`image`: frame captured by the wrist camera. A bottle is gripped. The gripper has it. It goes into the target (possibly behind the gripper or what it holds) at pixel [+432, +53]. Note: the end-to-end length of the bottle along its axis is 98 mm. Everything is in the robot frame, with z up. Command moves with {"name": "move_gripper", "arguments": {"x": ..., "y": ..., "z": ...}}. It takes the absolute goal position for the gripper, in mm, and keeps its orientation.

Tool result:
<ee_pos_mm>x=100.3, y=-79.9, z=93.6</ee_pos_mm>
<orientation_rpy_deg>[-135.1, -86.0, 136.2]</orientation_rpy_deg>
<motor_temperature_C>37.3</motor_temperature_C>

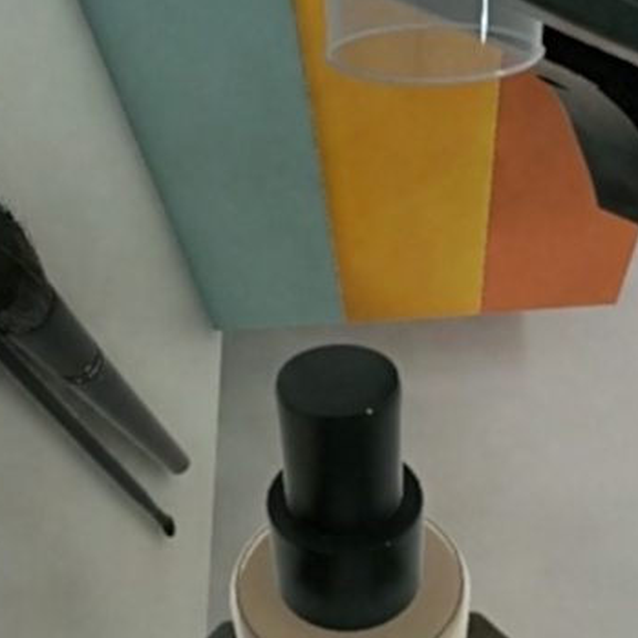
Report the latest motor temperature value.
37.3 C
